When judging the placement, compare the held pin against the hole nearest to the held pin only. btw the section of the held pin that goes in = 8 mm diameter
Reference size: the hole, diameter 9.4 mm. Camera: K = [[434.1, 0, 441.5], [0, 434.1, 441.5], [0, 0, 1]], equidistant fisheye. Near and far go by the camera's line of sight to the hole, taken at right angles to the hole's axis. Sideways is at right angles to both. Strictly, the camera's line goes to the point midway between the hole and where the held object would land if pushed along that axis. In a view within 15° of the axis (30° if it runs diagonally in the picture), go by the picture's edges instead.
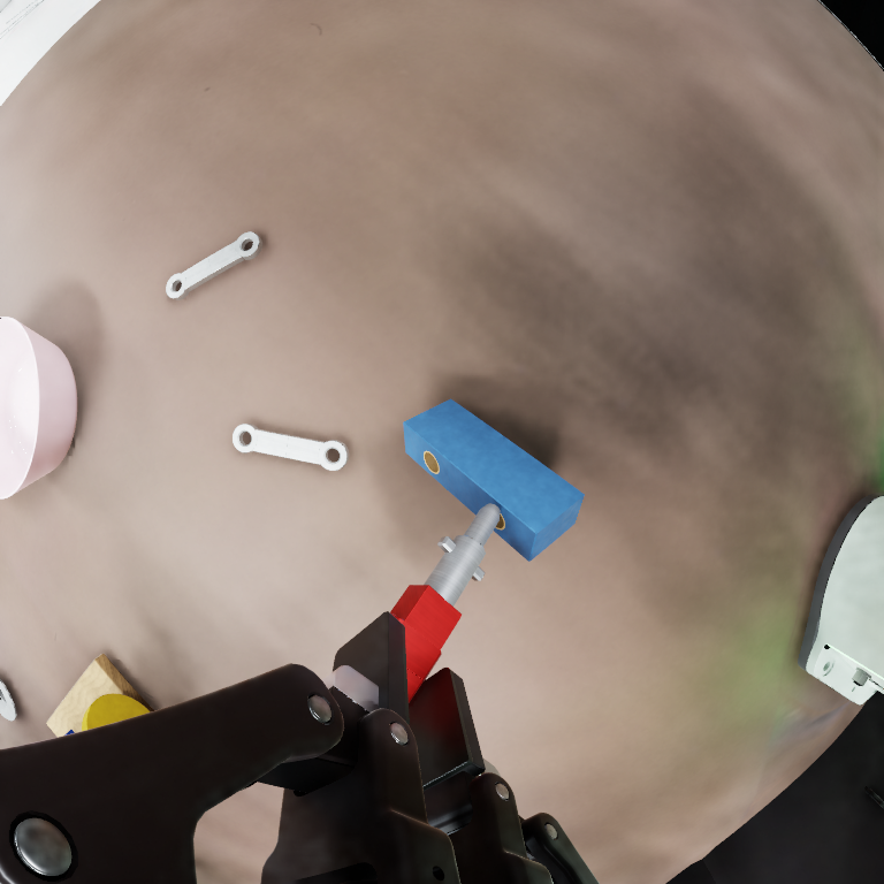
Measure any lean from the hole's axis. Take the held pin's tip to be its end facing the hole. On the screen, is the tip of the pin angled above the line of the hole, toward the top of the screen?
Yes
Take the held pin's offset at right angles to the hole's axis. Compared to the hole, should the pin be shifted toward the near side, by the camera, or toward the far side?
Toward the far side, 5 mm.
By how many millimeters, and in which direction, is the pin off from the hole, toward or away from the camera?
5 mm toward the camera
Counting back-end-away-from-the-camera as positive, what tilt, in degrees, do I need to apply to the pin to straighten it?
5 degrees
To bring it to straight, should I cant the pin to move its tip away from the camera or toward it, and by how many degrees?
Tip toward the camera, 5°
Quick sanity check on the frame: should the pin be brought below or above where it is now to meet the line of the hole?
Below
